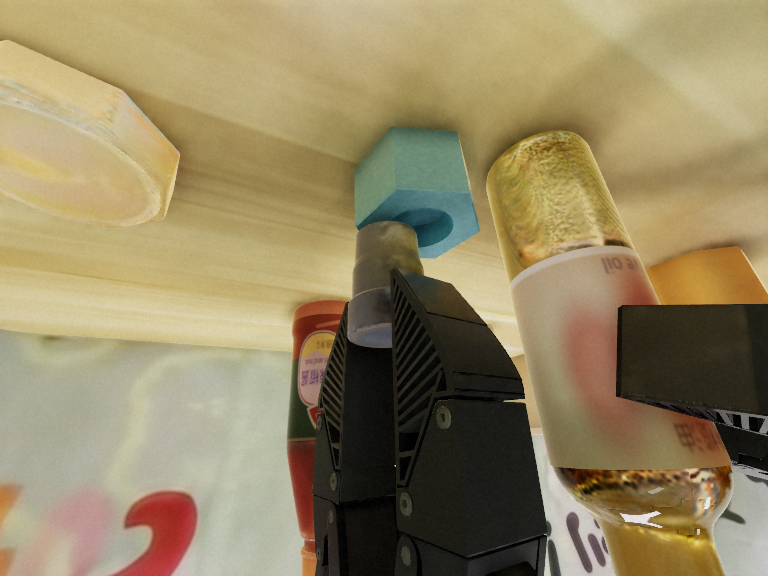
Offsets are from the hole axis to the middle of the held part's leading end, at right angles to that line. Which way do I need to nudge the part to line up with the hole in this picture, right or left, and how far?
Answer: Right, 14.5 mm
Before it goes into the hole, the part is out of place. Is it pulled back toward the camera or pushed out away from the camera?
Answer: Pushed out
